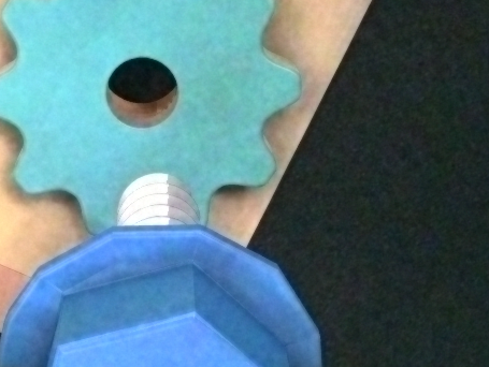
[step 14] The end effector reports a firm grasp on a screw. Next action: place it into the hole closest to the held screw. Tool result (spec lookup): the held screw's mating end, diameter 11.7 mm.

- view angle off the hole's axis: 13°
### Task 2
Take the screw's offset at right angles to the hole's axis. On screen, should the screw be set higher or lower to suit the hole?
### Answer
higher
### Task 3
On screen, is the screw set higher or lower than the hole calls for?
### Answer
lower
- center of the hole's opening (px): (142, 93)
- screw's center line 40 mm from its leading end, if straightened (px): (156, 314)
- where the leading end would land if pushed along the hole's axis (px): (156, 145)
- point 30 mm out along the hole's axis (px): (139, 139)
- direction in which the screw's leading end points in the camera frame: [0.03, -0.38, 0.92]
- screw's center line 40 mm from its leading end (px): (156, 339)
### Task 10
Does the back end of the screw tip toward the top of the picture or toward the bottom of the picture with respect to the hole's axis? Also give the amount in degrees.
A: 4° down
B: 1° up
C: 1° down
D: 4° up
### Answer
A
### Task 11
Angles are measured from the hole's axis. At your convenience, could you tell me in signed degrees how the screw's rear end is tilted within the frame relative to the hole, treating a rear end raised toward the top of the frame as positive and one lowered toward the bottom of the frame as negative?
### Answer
-4°
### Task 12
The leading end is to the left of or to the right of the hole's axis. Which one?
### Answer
right
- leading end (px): (156, 205)
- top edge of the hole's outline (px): (142, 57)
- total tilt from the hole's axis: 4°
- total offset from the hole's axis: 9 mm
